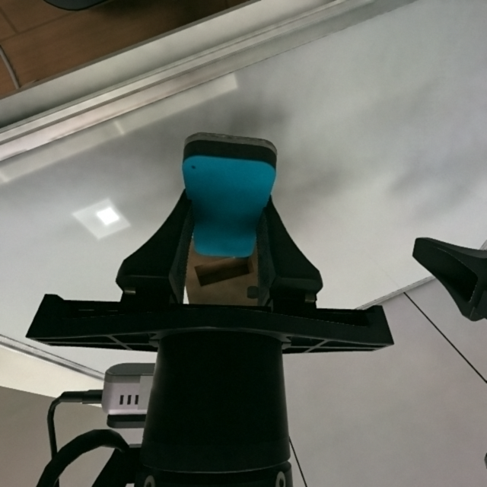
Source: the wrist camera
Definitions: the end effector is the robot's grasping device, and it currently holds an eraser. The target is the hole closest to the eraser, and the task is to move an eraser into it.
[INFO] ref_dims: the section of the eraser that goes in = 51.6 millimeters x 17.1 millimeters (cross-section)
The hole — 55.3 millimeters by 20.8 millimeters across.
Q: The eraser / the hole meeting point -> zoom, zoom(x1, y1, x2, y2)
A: zoom(150, 100, 360, 310)
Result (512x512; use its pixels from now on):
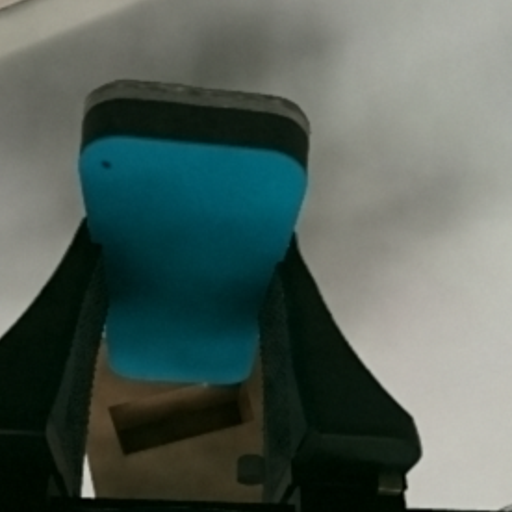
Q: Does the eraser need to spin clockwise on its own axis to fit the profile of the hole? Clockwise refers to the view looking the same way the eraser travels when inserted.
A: no
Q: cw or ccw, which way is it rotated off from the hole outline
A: cw
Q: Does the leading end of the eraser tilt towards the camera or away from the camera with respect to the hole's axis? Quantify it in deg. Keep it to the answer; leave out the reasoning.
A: towards, 2°
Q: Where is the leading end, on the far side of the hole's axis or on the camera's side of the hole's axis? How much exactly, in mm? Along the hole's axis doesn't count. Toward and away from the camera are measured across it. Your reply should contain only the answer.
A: far side, 12 mm
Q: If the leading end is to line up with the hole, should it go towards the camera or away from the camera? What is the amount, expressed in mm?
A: towards, 12 mm
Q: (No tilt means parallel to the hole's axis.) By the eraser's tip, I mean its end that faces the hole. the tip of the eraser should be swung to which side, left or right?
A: right
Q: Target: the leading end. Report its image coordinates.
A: [180, 361]
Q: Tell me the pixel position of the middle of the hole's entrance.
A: [183, 413]
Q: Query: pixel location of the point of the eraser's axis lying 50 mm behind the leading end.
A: [186, 282]
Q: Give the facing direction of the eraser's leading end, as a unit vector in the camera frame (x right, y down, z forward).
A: [-0.10, 0.48, 0.87]
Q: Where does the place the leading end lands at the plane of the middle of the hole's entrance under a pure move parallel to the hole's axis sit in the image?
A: [180, 384]
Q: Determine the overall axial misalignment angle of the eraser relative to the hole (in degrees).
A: 2°
